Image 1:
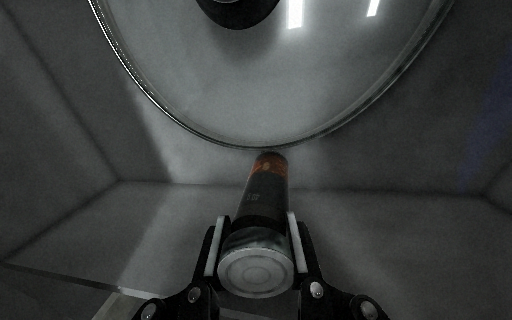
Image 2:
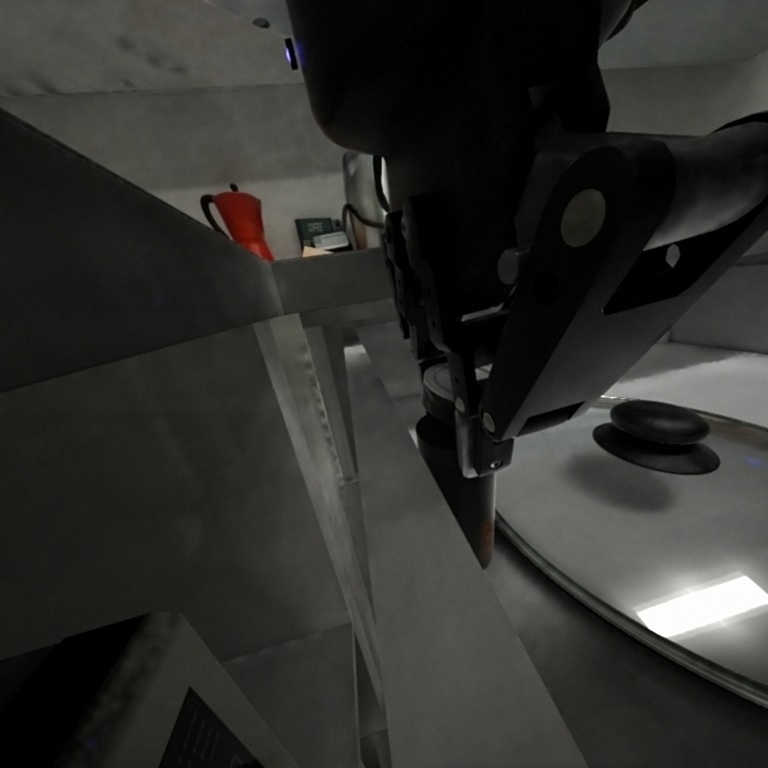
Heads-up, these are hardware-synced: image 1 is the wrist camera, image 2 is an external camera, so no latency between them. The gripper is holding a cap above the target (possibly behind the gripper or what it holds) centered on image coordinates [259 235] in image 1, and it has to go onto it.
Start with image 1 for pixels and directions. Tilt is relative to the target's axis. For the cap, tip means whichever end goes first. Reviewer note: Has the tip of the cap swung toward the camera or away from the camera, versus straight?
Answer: The tip has swung 8° away from the camera.

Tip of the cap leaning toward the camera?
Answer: No

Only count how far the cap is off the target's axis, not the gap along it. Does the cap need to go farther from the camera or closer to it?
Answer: Farther from the camera, by 4 mm.

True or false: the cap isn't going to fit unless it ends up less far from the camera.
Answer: False

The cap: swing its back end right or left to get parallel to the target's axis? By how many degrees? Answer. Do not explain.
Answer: Left, 9 deg

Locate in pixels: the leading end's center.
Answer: [256, 252]

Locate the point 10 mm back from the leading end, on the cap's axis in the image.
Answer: [256, 270]

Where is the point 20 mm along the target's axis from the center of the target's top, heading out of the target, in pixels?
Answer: [253, 268]

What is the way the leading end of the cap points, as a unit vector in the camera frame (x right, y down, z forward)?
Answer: [0.01, -0.40, 0.92]

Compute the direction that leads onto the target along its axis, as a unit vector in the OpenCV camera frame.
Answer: [0.17, -0.50, 0.85]

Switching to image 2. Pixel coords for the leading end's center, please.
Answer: [462, 401]

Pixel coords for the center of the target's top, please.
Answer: [454, 426]

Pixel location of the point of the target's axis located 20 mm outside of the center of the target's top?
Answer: [453, 391]

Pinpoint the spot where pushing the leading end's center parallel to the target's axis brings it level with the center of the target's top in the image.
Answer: [463, 425]

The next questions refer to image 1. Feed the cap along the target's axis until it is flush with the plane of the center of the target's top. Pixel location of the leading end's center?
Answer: [260, 231]

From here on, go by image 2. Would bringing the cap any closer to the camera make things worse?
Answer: No

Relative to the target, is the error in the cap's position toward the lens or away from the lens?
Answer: Away from the lens

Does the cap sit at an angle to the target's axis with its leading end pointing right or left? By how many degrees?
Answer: Left, 10 deg

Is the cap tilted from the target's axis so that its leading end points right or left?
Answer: Left
